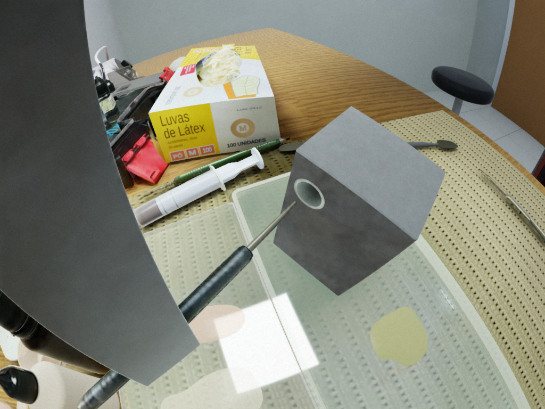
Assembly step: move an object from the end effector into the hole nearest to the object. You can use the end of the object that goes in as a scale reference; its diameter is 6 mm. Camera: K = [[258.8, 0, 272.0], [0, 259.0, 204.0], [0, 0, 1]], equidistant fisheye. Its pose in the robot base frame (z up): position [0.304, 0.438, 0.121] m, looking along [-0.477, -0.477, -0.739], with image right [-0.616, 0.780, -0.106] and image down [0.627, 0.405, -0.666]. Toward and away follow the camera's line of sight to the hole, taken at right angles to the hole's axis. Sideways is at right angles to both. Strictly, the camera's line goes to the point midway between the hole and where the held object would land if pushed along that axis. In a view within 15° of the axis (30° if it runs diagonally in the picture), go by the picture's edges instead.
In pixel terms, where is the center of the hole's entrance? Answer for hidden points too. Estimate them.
[308, 194]
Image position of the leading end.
[296, 201]
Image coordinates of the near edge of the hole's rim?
[315, 187]
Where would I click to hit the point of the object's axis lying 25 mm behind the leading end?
[246, 251]
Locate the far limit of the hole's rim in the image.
[302, 200]
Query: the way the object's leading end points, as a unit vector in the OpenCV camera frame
[0.65, -0.62, 0.44]
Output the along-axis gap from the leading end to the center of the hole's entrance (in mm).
2.9
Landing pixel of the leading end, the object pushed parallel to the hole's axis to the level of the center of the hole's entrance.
[301, 196]
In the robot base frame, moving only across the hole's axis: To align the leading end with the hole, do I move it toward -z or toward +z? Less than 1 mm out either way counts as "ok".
+z
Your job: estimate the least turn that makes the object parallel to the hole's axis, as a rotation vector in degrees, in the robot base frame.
[0, -1, 0]
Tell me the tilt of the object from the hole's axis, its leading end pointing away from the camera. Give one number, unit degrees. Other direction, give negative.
-0.7
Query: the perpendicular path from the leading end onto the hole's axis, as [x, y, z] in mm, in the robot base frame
[0.2, 3.3, 3.2]
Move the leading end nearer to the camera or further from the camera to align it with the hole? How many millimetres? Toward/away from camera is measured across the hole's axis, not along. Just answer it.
4.4 mm nearer
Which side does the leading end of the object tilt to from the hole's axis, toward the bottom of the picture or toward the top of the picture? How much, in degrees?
0.6 degrees up
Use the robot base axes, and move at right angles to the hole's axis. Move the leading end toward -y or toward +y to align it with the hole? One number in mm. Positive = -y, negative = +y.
-3.3
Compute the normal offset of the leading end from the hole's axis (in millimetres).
4.6
